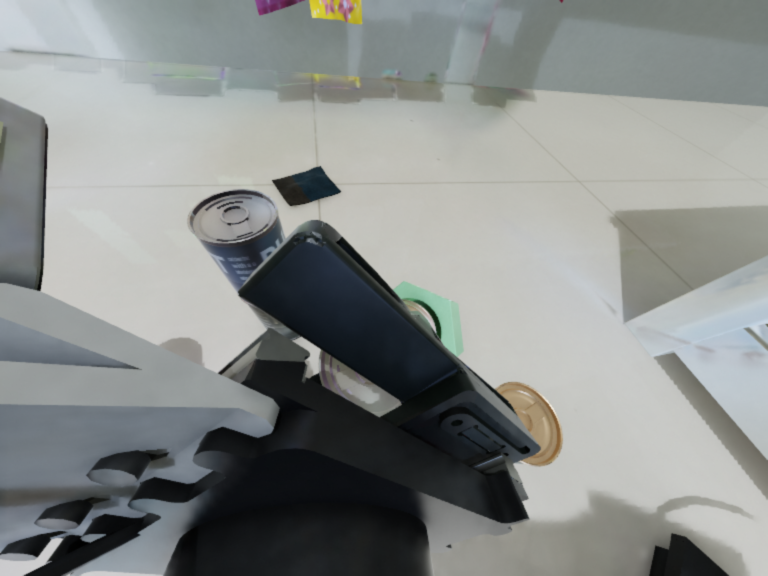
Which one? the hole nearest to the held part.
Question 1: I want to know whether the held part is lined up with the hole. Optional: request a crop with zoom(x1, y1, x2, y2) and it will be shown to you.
zoom(350, 270, 480, 400)
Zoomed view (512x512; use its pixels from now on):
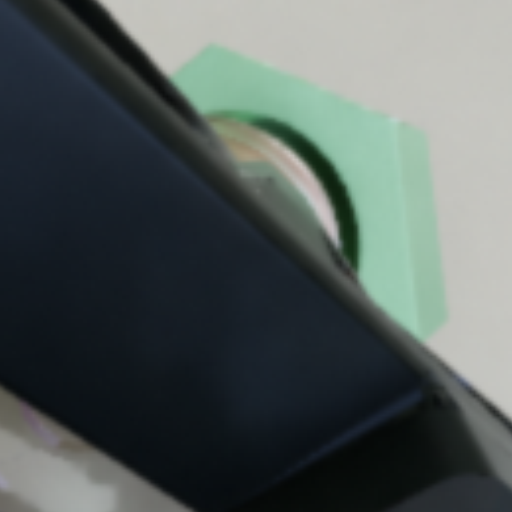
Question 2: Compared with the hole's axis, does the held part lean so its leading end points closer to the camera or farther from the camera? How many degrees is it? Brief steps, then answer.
Leading end at (208, 243)
10 mm back along its center line: (197, 256)
If it were straight, that would be at (190, 246)
The difference has a component of 4.3 px closer to the camera
At about 4.66 px/mm, that's 4.3 / 4.66 = 0.9 mm
Its rear end leans asin(0.9 / 10) = 5° that way, so its leading end points farther from the camera
Answer: farther, 5°
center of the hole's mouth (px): (227, 242)
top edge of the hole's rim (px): (205, 112)
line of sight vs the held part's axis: 20°
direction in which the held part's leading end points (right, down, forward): [0.31, -0.08, 0.95]
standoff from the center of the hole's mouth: 12.6 mm
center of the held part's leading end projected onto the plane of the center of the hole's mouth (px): (230, 240)
